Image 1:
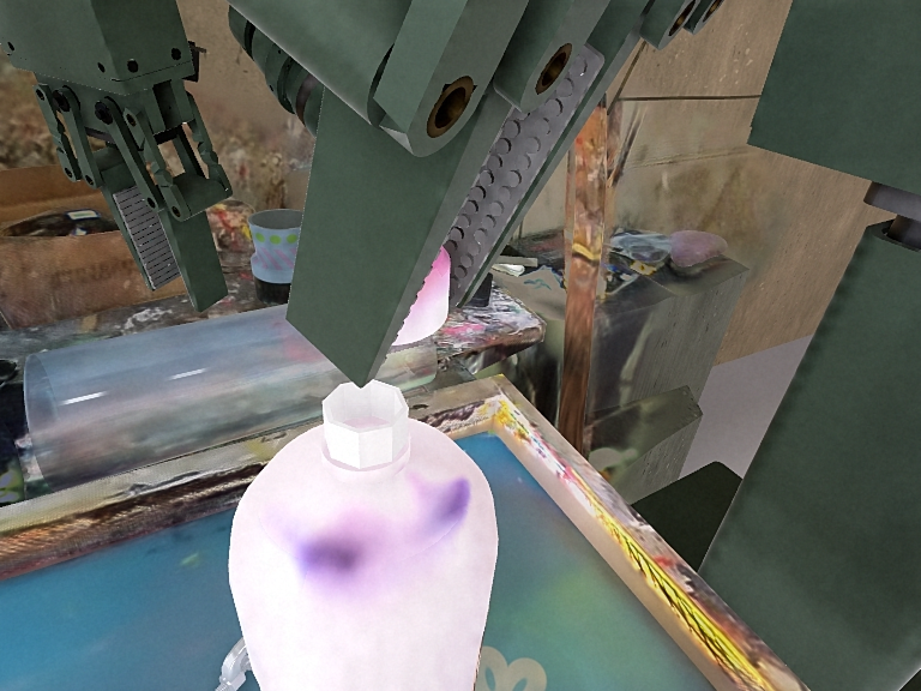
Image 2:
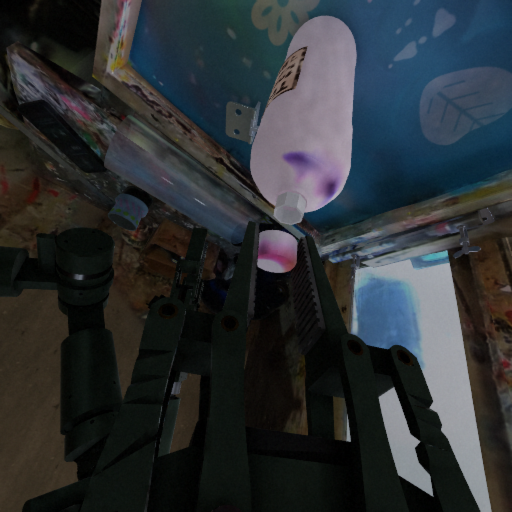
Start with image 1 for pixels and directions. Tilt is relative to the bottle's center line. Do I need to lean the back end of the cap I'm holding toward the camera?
No.

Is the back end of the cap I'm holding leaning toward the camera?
Yes.

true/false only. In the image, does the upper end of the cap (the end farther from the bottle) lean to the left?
true

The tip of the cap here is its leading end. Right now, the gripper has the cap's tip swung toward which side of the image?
Right

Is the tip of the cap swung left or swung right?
It's swung right.

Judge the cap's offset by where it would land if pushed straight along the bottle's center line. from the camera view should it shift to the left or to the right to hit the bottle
to the left

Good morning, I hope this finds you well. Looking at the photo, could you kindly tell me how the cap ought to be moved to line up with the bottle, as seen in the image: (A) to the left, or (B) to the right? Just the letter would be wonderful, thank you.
A

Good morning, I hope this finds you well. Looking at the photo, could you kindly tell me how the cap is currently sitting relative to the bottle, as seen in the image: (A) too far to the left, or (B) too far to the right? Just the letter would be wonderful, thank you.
B
